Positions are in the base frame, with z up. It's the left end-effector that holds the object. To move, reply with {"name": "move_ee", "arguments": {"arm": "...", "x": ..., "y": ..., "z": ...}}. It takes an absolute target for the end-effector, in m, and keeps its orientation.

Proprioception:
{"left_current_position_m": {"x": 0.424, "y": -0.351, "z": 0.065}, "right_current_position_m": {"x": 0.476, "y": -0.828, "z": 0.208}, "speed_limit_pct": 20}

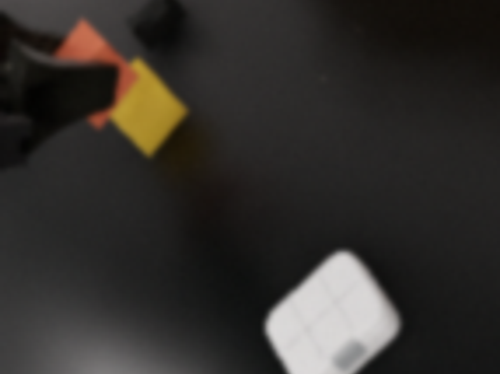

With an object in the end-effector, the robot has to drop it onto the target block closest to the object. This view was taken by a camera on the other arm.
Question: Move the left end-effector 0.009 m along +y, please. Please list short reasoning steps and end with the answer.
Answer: Now at {"x": 0.424, "y": -0.351, "z": 0.065}
Move by {"x": 0.000, "y": 0.009, "z": 0.000}
x: 0.424 + 0.000 = 0.424
y: -0.351 + 0.009 = -0.342
z: 0.065 + 0.000 = 0.065
Final answer: {"name": "move_ee", "arguments": {"arm": "left", "x": 0.424, "y": -0.342, "z": 0.065}}
